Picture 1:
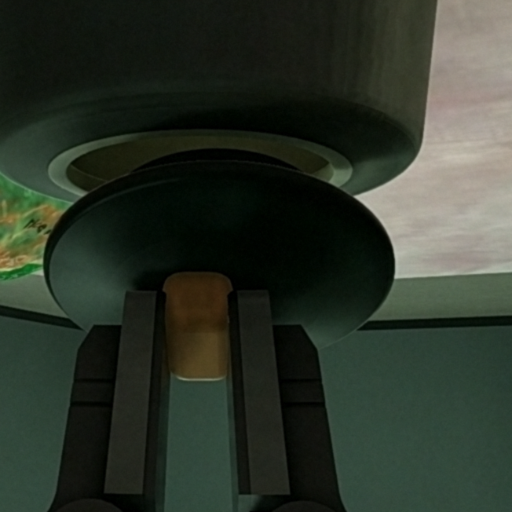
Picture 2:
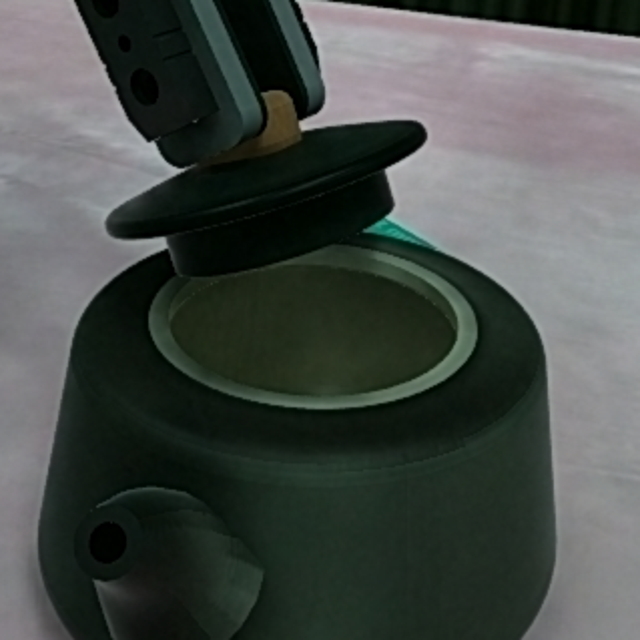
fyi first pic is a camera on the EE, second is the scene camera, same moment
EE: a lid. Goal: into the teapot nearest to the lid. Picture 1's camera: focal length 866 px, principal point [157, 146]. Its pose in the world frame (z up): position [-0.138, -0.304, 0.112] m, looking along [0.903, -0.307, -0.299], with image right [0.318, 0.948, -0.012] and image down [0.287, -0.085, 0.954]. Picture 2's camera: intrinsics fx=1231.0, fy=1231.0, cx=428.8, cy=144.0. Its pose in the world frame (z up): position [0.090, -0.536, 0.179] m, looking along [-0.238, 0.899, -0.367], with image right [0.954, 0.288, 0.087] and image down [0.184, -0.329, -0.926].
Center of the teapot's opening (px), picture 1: [198, 177]
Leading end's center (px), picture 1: [216, 223]
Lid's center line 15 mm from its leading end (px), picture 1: [216, 293]
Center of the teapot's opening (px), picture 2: [315, 314]
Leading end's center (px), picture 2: [286, 236]
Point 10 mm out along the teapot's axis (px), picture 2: [318, 265]
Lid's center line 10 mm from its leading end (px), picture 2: [270, 185]
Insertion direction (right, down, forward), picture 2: [-0.09, 0.93, 0.37]
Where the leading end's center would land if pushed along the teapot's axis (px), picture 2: [283, 290]
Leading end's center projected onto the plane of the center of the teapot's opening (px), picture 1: [215, 163]
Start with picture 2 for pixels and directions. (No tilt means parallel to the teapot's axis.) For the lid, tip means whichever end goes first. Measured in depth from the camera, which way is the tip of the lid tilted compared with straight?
Toward the camera
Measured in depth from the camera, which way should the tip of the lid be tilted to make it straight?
Away from the camera
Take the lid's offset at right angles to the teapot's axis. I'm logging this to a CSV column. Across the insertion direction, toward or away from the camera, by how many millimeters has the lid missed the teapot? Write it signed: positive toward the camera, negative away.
-8.5
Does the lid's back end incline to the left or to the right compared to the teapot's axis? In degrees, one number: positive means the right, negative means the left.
-20
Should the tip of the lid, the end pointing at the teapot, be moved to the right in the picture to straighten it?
No
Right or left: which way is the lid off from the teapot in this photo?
It's off to the left.
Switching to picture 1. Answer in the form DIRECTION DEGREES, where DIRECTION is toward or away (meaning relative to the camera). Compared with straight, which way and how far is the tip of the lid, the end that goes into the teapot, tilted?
away 24
